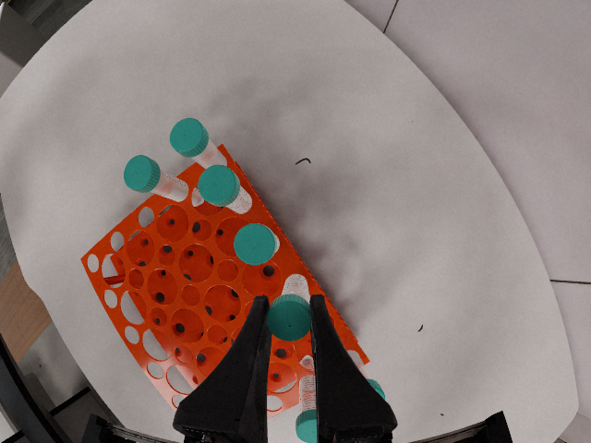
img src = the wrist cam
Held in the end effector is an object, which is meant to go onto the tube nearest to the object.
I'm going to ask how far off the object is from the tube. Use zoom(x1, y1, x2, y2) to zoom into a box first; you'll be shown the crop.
zoom(260, 280, 360, 380)
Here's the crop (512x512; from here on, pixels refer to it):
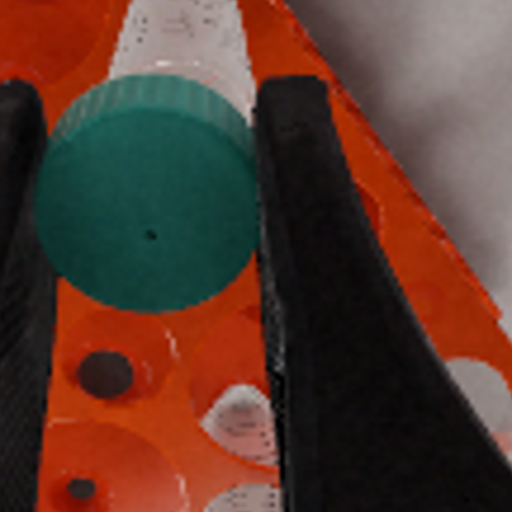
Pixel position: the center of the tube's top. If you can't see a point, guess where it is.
(177, 136)
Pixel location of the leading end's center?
(153, 174)
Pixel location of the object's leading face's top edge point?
(152, 70)
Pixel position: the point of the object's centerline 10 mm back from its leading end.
(148, 213)
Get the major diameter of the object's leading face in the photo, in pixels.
222 px
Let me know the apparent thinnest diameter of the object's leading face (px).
200 px
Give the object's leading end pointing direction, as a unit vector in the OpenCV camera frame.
[0.03, -0.02, 1.00]
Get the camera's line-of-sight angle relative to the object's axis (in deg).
21.0°
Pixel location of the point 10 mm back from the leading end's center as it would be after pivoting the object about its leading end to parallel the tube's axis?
(150, 203)
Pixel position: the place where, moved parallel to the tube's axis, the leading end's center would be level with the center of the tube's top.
(153, 169)
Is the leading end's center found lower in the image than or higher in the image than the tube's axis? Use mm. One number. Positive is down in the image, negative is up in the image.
3.5
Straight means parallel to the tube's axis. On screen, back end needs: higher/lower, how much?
Higher, 5.6°
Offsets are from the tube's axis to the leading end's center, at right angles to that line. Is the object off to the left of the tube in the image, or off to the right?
It's off to the left.
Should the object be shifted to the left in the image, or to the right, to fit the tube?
It should be shifted to the right.
